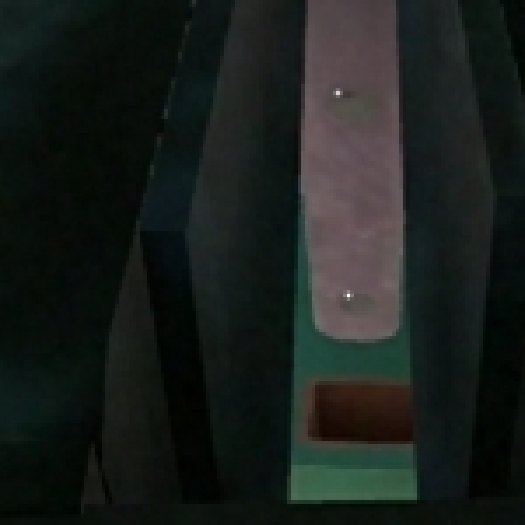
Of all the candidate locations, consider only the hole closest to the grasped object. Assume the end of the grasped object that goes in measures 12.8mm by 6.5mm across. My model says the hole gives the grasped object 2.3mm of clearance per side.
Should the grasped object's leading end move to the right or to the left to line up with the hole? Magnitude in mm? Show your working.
Leading end at (358, 323), hole at (363, 412)
Gap along the axis ≈ 21.9 mm
Pushed straight in, it lands at (361, 404)
Its miss has a component of 1.9 px to the left
Scale that way ≈ 6.15 px/mm
Offset = 1.9 / 6.15 = 0.3 mm
Final answer: right, 0.3 mm

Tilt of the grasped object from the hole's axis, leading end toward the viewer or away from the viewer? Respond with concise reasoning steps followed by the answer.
If it were straight, the grasped object would be seen about 36° from end-on
It's seen about 28° from end-on
Its rear end leans 36 - 28 = 8° toward the viewer, so its leading end points away from the viewer
Final answer: away

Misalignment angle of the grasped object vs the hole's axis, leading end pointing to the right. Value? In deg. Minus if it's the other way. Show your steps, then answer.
Leading end at (358, 323)
50 mm back along its center line: (351, 124)
If it were straight, that would be at (348, 82)
The difference has a component of 1.2 px to the right
At about 8.16 px/mm, that's 1.2 / 8.16 = 0.1 mm
Its rear end leans asin(0.1 / 50) = 0° that way
Final answer: 0

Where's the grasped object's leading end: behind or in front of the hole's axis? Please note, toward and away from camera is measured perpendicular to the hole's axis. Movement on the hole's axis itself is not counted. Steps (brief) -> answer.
Leading end at (358, 323), hole at (363, 412)
Gap along the axis ≈ 21.9 mm
Pushed straight in, it lands at (361, 404)
Its miss has a component of 8.5 px away from the viewer
Scale that way ≈ 5.35 px/mm
Offset = 8.5 / 5.35 = 1.6 mm
Final answer: behind

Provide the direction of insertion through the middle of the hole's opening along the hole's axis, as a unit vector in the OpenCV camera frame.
[0.02, 0.73, 0.68]

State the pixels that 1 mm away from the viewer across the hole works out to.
5.4

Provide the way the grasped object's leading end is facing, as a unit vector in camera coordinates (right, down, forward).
[0.01, 0.63, 0.78]

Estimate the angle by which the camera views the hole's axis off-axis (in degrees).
32°

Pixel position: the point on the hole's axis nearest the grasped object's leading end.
(360, 332)
